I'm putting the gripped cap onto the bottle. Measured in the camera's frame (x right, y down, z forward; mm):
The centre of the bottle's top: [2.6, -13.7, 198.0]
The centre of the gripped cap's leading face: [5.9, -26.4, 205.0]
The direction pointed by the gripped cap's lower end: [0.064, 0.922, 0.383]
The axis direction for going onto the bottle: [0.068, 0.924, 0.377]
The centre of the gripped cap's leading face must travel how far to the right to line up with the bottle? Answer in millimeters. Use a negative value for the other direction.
-3.9
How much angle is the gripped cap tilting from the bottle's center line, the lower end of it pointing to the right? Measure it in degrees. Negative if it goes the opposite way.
0
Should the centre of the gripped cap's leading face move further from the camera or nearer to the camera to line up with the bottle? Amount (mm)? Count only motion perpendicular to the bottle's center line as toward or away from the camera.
11.3 mm nearer
